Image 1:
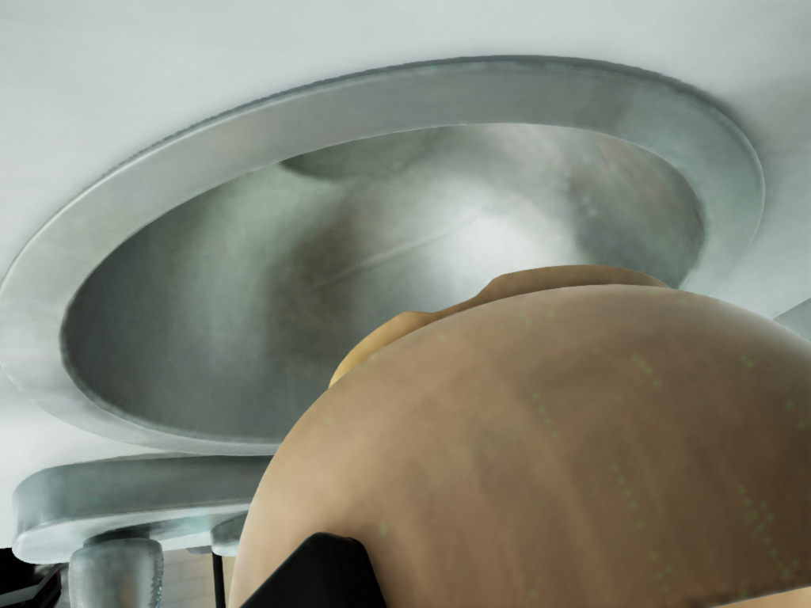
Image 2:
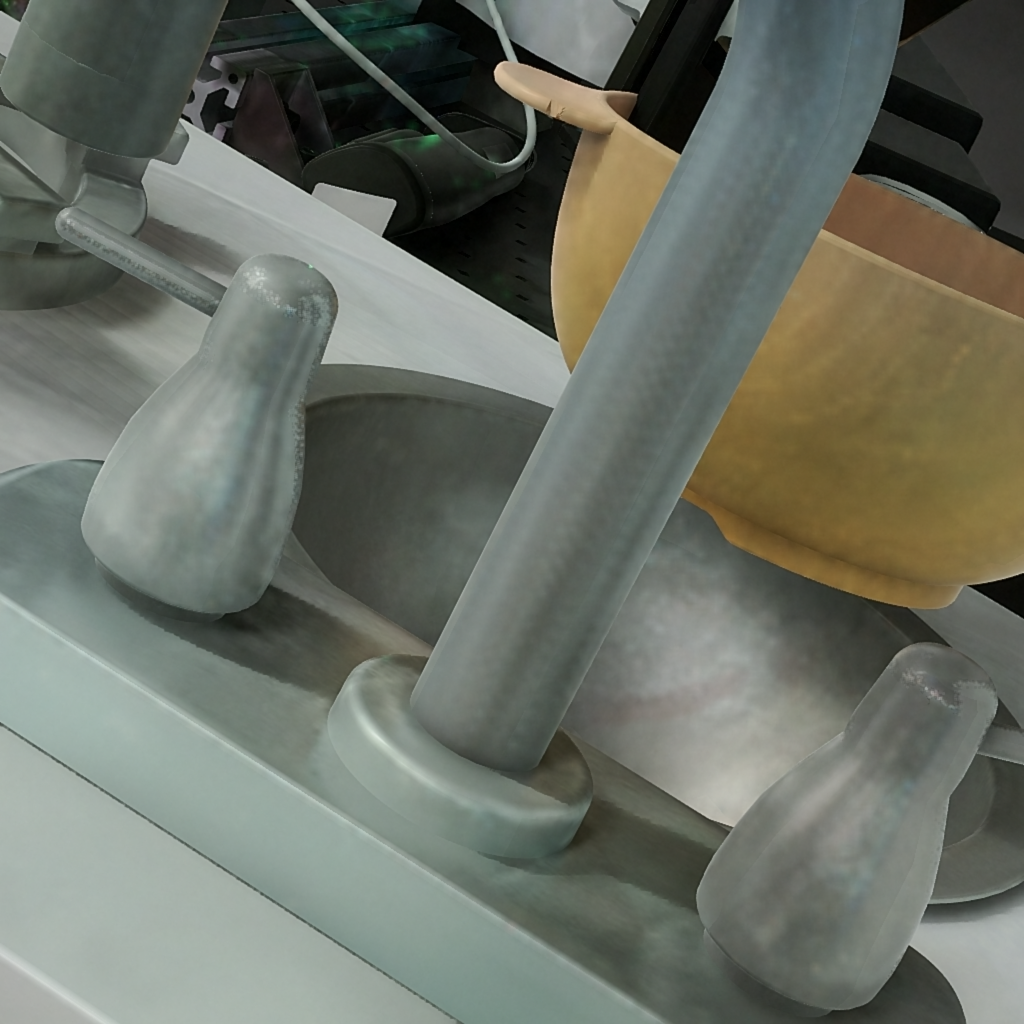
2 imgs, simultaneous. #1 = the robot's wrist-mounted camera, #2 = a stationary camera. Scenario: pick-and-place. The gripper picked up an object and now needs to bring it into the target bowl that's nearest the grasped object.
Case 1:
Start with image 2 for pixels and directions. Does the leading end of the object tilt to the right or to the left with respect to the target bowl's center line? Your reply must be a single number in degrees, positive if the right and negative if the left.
3
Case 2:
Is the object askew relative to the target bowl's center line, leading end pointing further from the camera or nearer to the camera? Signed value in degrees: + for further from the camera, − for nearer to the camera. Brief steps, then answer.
If it were straight, the object would be seen about 71° from end-on
It's seen about 77° from end-on
Its back end leans 77 - 71 = 6° further from the camera, so its leading end points nearer to the camera
So: -6
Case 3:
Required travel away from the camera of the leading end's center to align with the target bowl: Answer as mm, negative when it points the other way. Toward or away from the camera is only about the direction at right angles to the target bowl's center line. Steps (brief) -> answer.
Image 2: leading end at (768, 511), target bowl at (640, 605)
Image 1: leading end at (506, 374), target bowl at (398, 335)
Let g be the gap along the axis, d the offset away from image 2's camera, and s the offset to the right in image 2
s ≈ 12.1 mm
In image 2 it looks 26.3 mm out along the axis: 0.93 g + 0.37 d - 0.01 s = 26.3
In image 1 it looks 12.8 mm out along the axis: 0.91 g - 0.37 d + 0.18 s = 12.8
Solving: g = 20.1 mm, d = 20.8 mm
So: -20.8
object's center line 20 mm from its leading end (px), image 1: (534, 464)
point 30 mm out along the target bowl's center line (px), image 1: (426, 458)
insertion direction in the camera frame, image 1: [-0.20, -0.87, 0.45]
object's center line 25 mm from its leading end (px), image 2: (826, 389)
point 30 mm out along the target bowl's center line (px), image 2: (716, 465)
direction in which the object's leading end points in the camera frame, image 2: [-0.40, 0.88, 0.26]
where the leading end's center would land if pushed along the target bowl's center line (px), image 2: (718, 600)
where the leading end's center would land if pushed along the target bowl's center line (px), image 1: (481, 290)
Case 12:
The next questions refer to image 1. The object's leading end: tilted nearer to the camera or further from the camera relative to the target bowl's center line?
further
